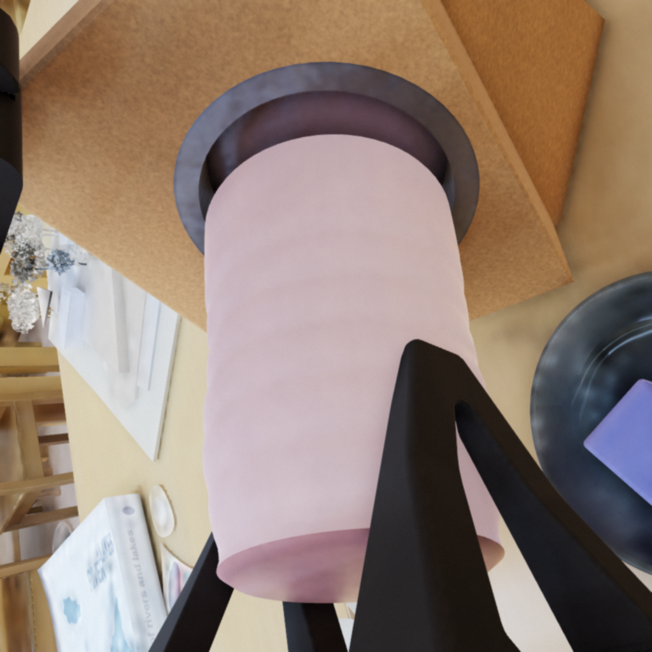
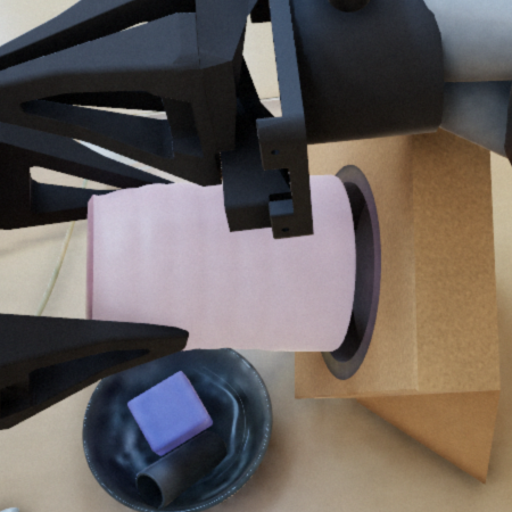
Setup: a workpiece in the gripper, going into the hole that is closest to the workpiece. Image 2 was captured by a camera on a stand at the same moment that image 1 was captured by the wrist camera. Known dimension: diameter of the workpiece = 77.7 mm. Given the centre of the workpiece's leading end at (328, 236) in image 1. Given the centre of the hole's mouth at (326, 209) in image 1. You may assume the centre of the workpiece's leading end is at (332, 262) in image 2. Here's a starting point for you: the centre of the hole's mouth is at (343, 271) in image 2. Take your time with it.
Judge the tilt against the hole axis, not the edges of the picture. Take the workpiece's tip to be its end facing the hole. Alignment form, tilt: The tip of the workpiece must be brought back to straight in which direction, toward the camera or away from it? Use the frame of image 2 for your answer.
The tip must be brought back 3° away from the camera.
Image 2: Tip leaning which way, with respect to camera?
Toward the camera.
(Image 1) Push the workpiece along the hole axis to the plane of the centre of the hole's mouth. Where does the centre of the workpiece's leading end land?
(328, 231)
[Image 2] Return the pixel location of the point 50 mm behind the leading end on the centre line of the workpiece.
(218, 262)
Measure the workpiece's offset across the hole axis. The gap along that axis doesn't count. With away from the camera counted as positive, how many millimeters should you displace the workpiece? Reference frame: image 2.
-8.8 mm
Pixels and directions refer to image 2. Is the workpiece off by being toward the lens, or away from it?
Away from the lens, 8.8 mm.
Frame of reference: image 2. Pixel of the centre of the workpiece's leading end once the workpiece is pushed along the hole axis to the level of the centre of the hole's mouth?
(337, 262)
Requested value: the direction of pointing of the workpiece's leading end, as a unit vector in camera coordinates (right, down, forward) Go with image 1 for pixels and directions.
[-0.05, -0.81, 0.58]
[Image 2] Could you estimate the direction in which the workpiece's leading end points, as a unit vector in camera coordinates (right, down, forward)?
[0.94, 0.02, 0.33]
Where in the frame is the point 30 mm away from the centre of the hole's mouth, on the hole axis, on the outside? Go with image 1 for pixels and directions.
(326, 280)
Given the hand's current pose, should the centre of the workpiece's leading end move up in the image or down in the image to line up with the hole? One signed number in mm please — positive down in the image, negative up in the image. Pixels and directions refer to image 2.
3.7
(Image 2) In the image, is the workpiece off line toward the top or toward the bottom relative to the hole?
Toward the top
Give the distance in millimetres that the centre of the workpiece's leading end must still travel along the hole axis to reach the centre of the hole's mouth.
2.4 mm
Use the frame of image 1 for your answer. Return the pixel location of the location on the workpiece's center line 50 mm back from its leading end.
(338, 369)
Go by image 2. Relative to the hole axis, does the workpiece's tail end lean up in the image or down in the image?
down
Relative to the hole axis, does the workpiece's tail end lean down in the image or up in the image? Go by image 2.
down
